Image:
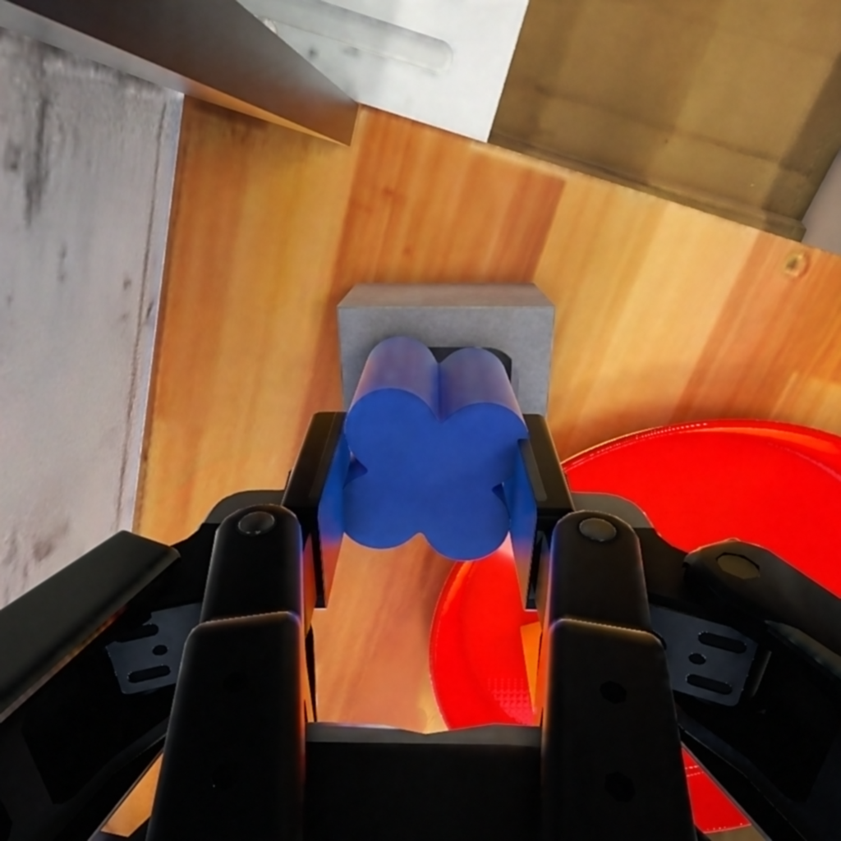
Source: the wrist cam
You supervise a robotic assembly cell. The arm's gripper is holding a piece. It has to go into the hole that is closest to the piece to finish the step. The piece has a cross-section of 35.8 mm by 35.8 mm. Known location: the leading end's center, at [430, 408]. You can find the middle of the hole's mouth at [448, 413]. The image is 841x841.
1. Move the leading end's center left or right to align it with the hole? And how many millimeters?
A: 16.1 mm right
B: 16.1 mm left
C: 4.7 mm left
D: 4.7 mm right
D
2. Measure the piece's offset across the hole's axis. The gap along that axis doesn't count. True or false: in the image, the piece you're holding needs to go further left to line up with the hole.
False
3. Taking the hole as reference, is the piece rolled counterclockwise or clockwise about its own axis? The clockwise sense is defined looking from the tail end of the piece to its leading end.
Clockwise
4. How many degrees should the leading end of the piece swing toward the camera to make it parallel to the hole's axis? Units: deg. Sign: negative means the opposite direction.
-1
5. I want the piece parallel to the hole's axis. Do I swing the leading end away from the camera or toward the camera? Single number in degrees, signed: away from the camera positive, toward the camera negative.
1
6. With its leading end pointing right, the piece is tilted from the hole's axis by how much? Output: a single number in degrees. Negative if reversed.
-1
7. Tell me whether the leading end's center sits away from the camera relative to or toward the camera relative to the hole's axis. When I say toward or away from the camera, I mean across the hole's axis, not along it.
Toward
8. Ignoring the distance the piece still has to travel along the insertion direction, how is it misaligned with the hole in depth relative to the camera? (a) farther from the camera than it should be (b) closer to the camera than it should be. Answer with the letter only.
b
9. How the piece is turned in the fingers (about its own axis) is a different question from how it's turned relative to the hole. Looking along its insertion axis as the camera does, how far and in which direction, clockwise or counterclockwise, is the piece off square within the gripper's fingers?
It's 9° clockwise off square in the fingers.
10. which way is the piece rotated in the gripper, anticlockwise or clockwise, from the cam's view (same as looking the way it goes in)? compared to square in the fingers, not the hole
clockwise
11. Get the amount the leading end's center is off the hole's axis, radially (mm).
5.6 mm
